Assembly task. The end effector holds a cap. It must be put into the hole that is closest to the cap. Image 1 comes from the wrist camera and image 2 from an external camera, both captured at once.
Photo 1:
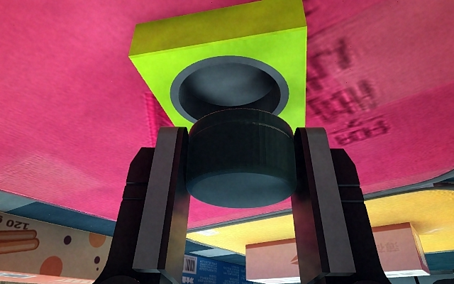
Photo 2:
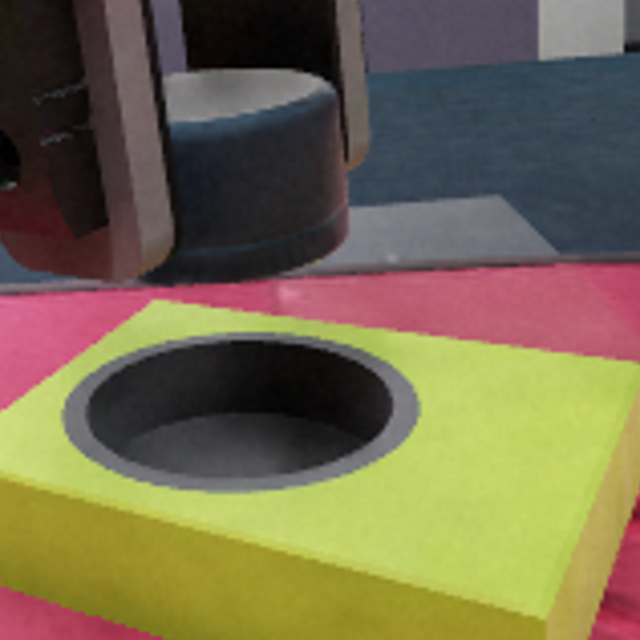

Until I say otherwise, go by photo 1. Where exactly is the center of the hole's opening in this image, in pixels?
(229, 99)

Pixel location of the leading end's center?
(240, 138)

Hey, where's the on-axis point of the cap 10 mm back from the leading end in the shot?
(240, 168)

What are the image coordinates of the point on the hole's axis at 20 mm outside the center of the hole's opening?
(229, 149)

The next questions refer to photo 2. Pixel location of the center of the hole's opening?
(235, 401)

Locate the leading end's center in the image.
(211, 238)

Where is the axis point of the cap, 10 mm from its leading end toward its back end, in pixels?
(203, 157)

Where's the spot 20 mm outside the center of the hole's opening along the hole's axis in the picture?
(223, 241)

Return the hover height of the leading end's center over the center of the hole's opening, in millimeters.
18.5

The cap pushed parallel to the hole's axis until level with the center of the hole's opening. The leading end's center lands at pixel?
(222, 381)

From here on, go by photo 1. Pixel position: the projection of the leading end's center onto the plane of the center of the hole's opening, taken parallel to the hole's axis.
(239, 91)

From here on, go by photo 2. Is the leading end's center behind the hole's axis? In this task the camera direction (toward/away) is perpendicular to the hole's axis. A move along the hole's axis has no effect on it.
yes

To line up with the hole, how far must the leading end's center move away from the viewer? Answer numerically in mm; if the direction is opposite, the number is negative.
-5.6

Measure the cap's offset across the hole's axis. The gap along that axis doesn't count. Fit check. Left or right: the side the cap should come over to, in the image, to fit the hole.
Right

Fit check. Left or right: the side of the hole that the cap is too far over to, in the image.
Left

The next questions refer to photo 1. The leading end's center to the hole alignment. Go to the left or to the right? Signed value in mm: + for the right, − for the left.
-3.5

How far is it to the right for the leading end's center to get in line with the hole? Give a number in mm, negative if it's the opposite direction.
-3.5

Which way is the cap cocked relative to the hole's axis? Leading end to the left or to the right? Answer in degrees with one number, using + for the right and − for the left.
+1

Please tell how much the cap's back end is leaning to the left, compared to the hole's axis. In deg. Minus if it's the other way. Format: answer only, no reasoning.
+1
